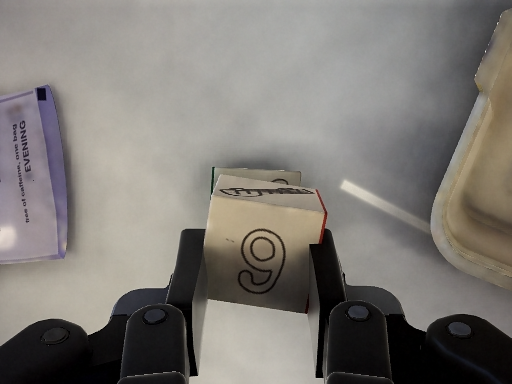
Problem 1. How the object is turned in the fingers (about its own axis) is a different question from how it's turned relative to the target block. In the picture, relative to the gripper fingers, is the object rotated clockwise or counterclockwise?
It's rotated clockwise.

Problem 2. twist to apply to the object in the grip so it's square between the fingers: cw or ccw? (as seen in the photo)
ccw

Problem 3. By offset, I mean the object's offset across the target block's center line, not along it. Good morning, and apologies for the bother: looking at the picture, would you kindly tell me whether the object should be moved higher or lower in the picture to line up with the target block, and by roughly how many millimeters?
Higher, by 3.5 mm

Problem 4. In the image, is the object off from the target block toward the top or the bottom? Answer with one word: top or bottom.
bottom

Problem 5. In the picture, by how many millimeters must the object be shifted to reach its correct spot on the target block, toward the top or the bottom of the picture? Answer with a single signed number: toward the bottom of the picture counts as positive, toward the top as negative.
-3.5 mm

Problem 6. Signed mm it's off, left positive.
-2.8 mm

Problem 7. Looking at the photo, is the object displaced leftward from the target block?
No

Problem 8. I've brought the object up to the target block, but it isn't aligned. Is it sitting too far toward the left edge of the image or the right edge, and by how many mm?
The right edge, 2.8 mm

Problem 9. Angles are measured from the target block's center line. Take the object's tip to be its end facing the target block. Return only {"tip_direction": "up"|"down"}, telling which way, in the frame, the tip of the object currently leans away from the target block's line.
{"tip_direction": "up"}

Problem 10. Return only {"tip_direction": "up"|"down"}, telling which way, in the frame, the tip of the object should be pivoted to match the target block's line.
{"tip_direction": "down"}

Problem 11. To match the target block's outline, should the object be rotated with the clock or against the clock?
against

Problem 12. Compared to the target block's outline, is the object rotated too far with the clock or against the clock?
with

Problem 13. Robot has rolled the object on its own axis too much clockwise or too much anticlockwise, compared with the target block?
clockwise
